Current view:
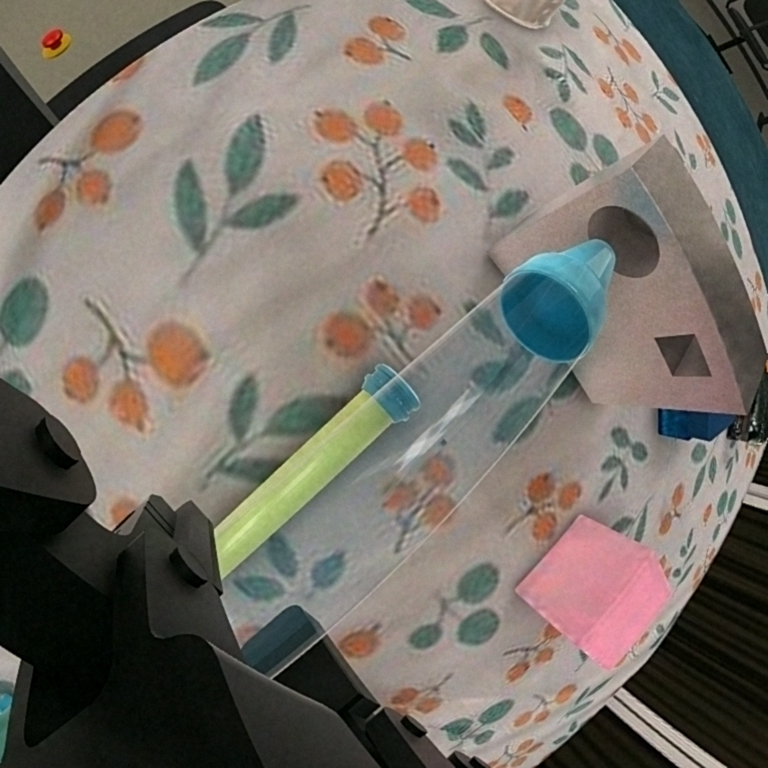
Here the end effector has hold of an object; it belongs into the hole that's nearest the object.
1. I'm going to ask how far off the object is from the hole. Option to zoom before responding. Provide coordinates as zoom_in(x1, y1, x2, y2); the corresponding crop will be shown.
zoom_in(400, 140, 760, 500)
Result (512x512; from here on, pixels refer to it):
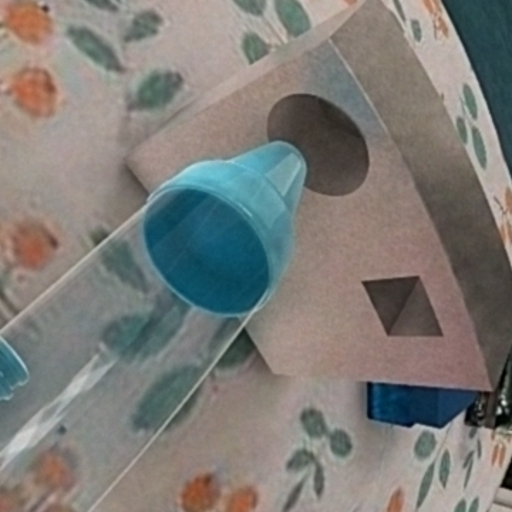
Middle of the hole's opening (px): x=316, y=146
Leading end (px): x=284, y=162
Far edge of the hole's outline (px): x=290, y=176
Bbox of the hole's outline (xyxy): [266, 93, 369, 196]
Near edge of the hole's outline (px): x=345, y=112
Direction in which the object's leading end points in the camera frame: [0.71, -0.61, 0.36]
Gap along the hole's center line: 13 mm
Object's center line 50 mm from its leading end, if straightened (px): x=172, y=287
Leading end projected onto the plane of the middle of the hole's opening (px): x=306, y=137

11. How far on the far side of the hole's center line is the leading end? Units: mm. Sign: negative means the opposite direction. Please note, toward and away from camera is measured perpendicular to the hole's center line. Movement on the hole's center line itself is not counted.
0

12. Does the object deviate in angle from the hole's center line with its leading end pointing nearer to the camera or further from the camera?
Further

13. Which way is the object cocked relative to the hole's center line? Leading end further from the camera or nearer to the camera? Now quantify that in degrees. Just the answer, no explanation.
Further, 12°
